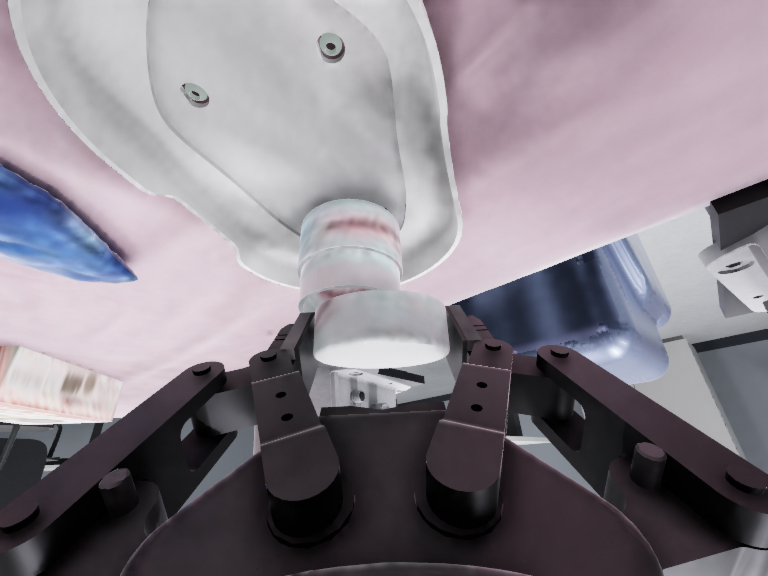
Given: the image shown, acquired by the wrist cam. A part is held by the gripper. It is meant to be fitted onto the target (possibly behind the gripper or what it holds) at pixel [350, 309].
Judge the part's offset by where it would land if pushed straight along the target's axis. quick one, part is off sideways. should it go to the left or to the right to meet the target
to the left
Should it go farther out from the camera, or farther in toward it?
Farther out from the camera, 3.3 mm.
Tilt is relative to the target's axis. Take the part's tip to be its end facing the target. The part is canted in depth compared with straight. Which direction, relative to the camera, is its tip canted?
Toward the camera
